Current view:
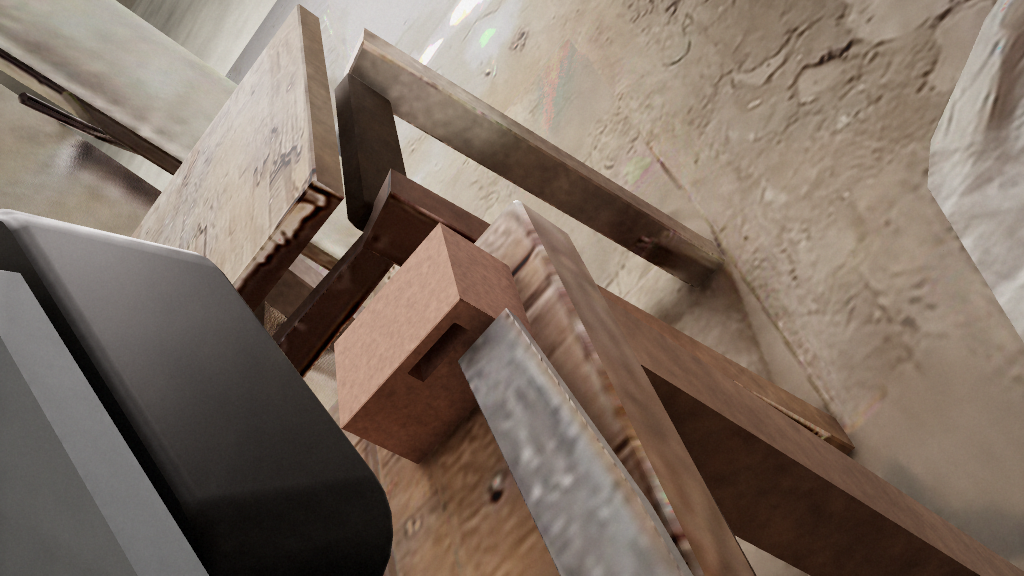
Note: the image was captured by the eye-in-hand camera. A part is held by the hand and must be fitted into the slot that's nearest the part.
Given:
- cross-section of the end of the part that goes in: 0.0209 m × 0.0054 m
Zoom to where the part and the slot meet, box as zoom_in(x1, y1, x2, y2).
zoom_in(280, 186, 670, 576)
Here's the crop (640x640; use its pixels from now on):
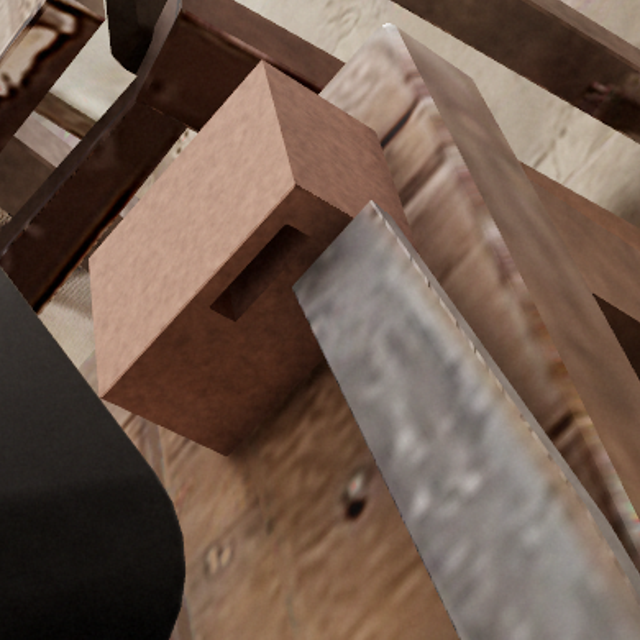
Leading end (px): [341, 247]
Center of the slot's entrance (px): [260, 273]
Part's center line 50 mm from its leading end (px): [436, 413]
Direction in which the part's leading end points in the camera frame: [-0.29, -0.43, 0.85]
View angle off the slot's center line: 39°
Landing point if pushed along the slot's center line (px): [338, 238]

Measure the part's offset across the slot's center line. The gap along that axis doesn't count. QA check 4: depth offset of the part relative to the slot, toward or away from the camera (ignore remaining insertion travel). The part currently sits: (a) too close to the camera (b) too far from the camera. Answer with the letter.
a

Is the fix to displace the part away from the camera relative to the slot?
Yes

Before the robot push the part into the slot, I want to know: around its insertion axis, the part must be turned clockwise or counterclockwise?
Counterclockwise

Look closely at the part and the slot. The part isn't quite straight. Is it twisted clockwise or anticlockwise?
clockwise

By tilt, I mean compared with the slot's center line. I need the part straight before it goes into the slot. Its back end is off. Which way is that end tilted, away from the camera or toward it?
Toward the camera.

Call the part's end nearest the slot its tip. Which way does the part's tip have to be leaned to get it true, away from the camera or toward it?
Toward

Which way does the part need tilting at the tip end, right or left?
Right

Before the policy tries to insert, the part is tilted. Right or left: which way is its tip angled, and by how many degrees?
Left, 7 degrees
